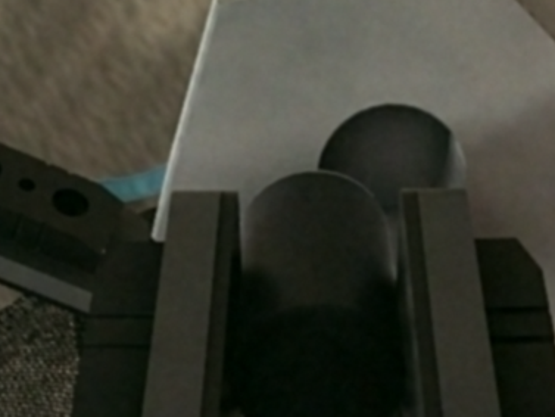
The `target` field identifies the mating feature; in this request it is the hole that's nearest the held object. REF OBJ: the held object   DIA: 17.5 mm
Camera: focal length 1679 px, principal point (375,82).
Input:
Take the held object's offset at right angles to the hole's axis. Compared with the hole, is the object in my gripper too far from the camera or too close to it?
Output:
It's too far from the camera.
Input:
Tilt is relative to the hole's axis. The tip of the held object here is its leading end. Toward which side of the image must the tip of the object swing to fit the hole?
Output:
Left
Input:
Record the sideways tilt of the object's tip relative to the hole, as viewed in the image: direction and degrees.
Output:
Right, 2.7°
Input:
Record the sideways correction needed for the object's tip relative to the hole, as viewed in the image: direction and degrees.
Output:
Left, 2.7°
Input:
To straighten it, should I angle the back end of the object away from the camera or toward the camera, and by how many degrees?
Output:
Toward the camera, 12.4 degrees
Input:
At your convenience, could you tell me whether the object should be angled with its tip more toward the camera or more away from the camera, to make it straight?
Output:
Away
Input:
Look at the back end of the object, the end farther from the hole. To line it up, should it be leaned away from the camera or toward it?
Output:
Toward it
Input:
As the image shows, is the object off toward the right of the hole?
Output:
No
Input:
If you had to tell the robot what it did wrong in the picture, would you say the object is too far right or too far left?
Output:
I'd say it's too far left.
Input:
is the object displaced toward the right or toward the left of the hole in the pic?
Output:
toward the left
